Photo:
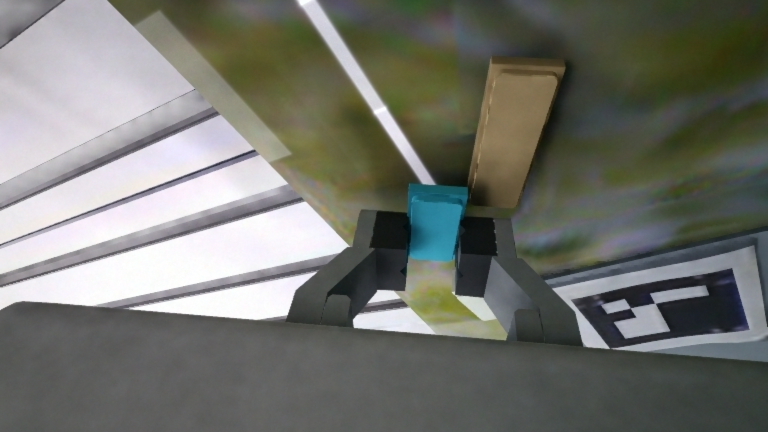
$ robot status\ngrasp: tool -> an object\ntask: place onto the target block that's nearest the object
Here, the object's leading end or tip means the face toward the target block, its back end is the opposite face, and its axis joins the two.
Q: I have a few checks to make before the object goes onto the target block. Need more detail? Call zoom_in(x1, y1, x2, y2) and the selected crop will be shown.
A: zoom_in(270, 30, 580, 340)
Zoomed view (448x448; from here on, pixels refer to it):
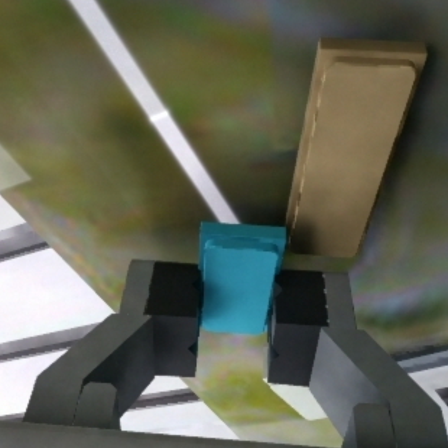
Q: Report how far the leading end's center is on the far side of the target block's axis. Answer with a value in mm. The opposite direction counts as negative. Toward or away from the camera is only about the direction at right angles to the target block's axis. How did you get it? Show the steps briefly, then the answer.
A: Leading end at [237, 274], target block at [343, 175]
Gap along the axis ≈ 4.1 mm
Pushed straight on, it lands at [238, 258]
Its miss has a component of 81.8 px away from the camera
Scale that way ≈ 3.49 px/mm
Offset = 81.8 / 3.49 = 23.4 mm
Answer: 23.4
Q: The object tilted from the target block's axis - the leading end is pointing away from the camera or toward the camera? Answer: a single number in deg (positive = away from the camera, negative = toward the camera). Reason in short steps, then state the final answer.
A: Leading end at [237, 274]
10 mm back along its center line: [235, 315]
If it were straight, that would be at [234, 315]
The difference has a component of 0.3 px away from the camera
At about 2.87 px/mm, that's 0.3 / 2.87 = 0.1 mm
Its back end leans asin(0.1 / 10) = 1° that way, so its leading end points toward the camera
Answer: -1
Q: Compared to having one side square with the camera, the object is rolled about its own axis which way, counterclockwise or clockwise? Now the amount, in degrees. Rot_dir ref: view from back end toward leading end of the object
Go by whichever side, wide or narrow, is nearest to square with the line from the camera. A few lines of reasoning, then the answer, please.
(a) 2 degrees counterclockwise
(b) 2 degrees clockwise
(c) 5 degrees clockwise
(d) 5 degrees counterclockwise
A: Across its leading end, its midline runs from [199, 271] to [276, 277]
Square to the camera, that would run from [199, 272] to [276, 276]
So it's rolled about 2° clockwise
Answer: b
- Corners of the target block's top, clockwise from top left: [325, 62], [420, 66], [356, 259], [287, 254]
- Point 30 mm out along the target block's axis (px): [352, 318]
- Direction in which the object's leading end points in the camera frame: [0.10, -0.80, 0.60]
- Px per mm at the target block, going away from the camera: 4.1
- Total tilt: 1 degree
